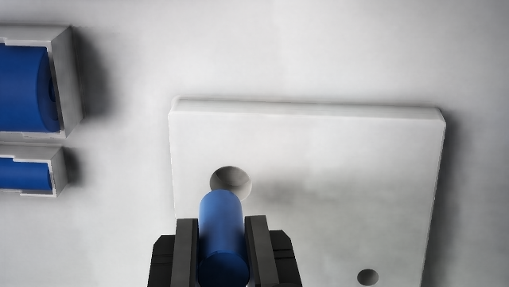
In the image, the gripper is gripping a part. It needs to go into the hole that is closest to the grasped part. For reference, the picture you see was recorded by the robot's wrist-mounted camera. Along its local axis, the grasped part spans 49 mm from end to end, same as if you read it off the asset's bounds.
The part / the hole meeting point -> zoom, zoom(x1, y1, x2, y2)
zoom(120, 87, 320, 287)
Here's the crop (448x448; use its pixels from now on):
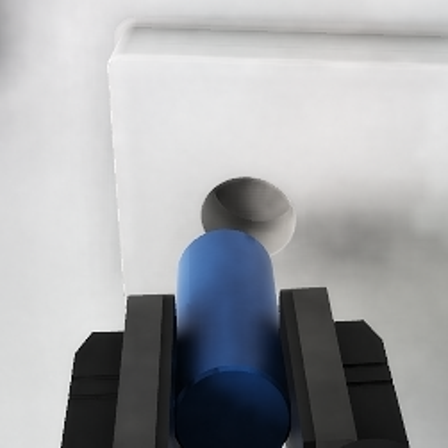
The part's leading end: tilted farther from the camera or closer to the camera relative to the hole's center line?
Farther
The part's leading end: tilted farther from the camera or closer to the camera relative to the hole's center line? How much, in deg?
11 degrees farther
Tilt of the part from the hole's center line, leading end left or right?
Left
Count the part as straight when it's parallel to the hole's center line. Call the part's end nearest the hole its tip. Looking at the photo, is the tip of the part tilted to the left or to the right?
To the left.
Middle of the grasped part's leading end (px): (225, 272)
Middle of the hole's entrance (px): (248, 218)
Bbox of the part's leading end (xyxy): [177, 228, 272, 316]
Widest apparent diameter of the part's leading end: 96 px
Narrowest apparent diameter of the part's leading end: 88 px
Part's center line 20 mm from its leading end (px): (227, 325)
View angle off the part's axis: 24 degrees
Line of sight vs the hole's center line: 32 degrees
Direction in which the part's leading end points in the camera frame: [-0.07, -0.30, 0.95]
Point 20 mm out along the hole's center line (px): (234, 280)
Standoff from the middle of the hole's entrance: 17.7 mm
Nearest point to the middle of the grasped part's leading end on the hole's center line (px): (235, 272)
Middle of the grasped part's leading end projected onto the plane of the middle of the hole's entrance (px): (238, 218)
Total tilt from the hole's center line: 13 degrees
